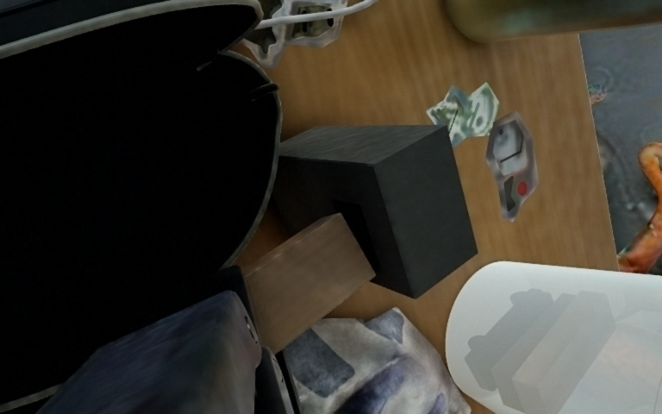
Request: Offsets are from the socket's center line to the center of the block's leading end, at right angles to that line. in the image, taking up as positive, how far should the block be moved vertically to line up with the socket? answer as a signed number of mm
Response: +1.4 mm
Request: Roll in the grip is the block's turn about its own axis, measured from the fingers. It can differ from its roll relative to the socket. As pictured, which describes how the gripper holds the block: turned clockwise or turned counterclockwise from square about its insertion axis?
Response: It's held turned counterclockwise from square.
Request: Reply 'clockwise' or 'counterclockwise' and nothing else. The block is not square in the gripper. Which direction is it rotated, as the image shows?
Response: counterclockwise
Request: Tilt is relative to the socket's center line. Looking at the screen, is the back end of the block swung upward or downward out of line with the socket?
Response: downward
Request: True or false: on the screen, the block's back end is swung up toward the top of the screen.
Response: False
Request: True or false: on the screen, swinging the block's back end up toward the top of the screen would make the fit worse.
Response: False
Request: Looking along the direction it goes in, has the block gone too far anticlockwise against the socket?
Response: Yes
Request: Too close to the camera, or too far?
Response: Too close.
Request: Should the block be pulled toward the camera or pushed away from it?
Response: pushed
